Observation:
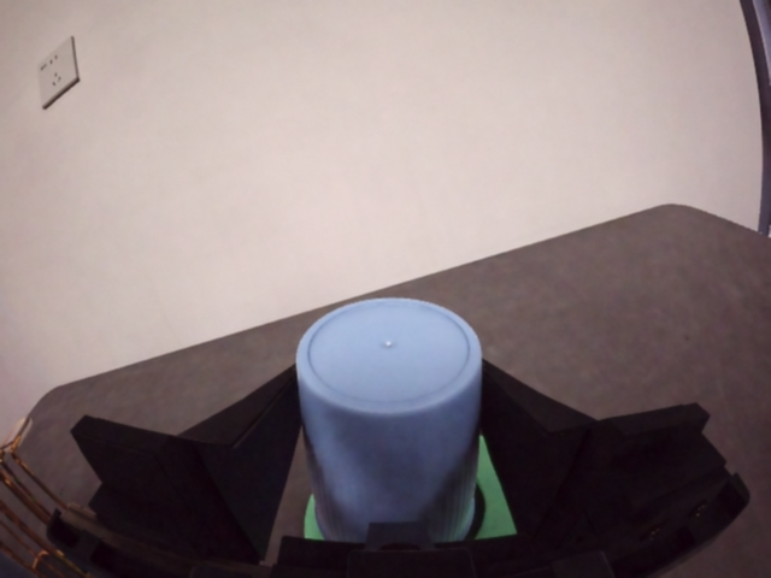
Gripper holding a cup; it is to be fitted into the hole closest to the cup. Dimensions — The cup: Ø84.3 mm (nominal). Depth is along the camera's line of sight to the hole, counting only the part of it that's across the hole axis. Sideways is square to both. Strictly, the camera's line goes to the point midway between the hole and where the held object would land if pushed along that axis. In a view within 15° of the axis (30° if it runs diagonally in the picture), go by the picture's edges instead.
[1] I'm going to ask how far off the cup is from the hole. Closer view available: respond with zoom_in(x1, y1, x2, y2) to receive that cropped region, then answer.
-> zoom_in(220, 258, 540, 578)
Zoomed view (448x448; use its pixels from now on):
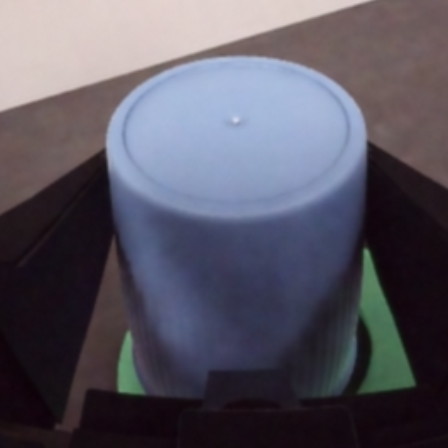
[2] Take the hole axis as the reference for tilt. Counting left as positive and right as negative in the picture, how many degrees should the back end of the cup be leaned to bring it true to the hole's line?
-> 11°
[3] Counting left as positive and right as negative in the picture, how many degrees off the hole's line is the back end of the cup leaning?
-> -11°
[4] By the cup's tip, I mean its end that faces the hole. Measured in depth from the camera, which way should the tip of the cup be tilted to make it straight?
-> Toward the camera
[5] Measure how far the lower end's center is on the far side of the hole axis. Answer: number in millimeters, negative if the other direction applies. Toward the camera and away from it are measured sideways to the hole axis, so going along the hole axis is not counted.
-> -4.2
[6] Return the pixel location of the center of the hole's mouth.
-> [265, 348]
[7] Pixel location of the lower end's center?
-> [244, 340]
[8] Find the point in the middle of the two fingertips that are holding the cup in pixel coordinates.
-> [237, 161]
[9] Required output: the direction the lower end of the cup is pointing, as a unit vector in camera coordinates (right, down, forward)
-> [0.04, 0.89, 0.46]
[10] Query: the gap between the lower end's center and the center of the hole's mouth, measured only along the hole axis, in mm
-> 21.2
